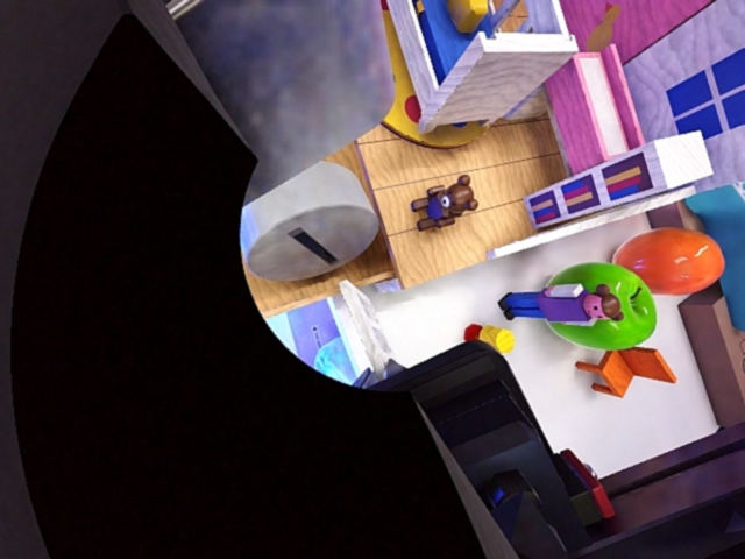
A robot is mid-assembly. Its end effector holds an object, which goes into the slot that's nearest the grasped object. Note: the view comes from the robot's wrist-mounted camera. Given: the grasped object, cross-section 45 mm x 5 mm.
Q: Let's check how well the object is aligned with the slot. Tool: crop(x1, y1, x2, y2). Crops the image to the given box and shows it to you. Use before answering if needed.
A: crop(190, 170, 420, 400)
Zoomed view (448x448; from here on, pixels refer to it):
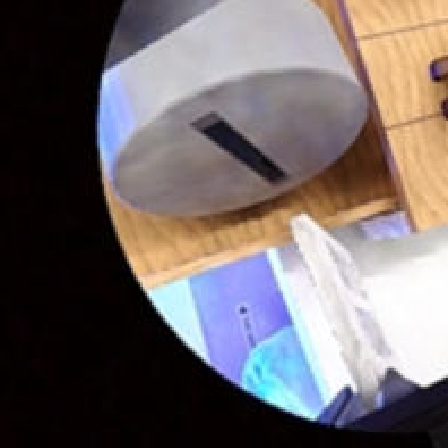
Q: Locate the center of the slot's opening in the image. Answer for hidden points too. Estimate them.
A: (249, 155)
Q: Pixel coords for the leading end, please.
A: (322, 238)
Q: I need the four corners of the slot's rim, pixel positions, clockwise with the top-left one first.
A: (200, 130), (221, 119), (286, 174), (270, 182)
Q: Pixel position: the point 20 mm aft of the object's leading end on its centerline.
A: (348, 297)
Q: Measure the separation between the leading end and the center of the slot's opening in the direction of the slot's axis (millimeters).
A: 25.5
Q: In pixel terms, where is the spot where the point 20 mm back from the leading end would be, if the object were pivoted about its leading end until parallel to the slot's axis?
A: (347, 299)
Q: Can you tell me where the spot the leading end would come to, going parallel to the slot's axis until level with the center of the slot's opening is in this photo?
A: (292, 166)
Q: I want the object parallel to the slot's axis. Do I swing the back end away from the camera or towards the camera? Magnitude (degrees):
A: 6° away
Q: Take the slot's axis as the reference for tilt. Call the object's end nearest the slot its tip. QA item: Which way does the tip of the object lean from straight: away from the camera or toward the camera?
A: The tip leans 6° away from the camera.
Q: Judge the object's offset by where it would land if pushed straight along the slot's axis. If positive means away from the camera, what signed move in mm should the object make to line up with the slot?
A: -17.6 mm
